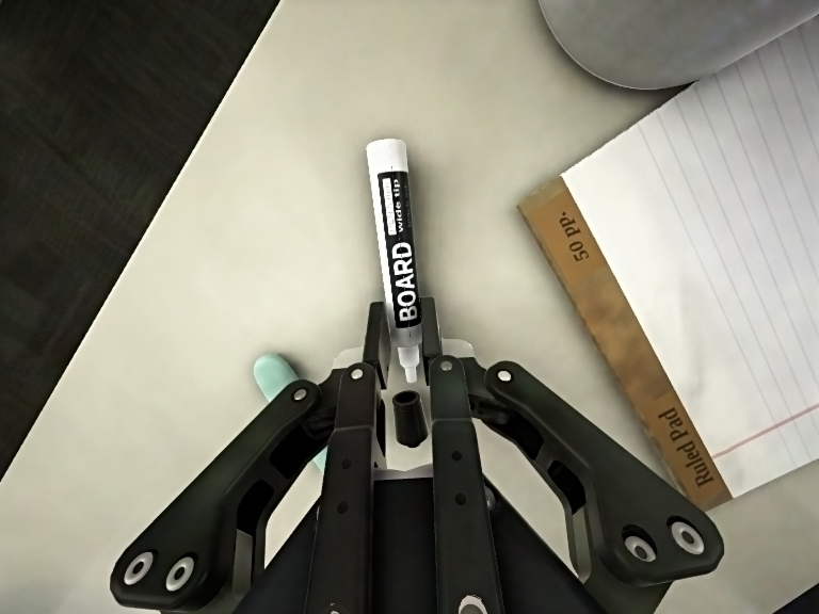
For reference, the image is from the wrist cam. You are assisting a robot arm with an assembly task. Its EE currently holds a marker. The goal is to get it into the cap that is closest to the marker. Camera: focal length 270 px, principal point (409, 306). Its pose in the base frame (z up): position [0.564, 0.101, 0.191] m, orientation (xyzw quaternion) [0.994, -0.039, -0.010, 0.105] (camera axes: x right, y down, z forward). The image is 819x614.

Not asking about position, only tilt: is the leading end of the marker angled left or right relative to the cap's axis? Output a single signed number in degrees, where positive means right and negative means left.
-3
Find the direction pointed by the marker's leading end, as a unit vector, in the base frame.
[0.02, -1.00, -0.08]
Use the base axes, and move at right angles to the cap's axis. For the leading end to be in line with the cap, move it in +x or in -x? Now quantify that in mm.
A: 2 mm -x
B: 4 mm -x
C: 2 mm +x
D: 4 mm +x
B
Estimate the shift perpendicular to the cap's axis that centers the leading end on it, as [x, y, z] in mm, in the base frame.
[-4.3, -0.3, 3.6]
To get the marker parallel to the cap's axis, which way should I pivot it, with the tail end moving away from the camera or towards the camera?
away
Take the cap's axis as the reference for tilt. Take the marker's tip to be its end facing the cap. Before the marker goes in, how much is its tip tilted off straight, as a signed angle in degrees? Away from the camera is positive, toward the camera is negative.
+5°
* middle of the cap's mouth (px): (405, 397)
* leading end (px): (411, 381)
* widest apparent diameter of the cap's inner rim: 21 px
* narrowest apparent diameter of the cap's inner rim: 11 px
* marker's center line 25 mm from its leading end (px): (407, 339)
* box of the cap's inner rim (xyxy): [395, 392, 415, 403]
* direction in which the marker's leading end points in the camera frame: [0.10, 0.95, 0.28]
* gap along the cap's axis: 7 mm
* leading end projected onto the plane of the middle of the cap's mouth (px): (413, 393)
